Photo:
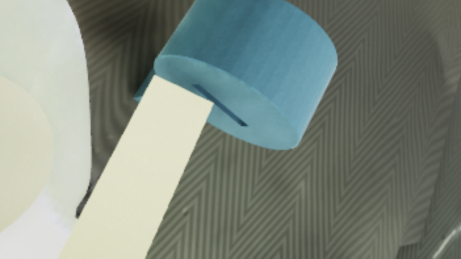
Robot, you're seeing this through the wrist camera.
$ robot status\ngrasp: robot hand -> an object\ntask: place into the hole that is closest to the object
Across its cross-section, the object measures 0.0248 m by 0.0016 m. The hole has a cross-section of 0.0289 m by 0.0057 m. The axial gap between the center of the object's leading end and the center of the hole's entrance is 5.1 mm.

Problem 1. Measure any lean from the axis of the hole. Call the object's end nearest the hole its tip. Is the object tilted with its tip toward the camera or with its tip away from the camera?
It's tilted 4° with its tip away from the camera.
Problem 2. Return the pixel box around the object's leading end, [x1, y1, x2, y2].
[154, 74, 214, 104]
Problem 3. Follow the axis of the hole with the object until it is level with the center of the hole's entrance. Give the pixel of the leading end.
[190, 78]
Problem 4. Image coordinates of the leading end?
[183, 89]
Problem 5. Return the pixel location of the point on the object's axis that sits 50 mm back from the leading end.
[122, 215]
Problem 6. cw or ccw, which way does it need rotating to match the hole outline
cw
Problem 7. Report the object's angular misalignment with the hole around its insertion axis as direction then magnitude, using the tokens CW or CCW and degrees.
CCW 26
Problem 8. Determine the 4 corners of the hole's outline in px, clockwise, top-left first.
[191, 84], [198, 84], [249, 126], [241, 126]
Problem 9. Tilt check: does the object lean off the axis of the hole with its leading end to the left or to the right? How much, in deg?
Left, 6°
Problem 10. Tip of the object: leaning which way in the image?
Left
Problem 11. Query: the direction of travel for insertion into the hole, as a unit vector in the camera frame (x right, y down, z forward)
[0.53, -0.79, 0.30]
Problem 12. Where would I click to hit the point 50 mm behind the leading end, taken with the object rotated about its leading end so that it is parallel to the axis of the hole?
[109, 207]
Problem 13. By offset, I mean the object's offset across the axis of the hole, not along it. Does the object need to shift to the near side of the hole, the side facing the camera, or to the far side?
far
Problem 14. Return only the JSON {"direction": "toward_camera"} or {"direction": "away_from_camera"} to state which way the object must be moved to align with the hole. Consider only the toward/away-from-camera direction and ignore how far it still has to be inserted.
{"direction": "away_from_camera"}
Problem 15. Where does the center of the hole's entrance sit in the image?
[220, 105]
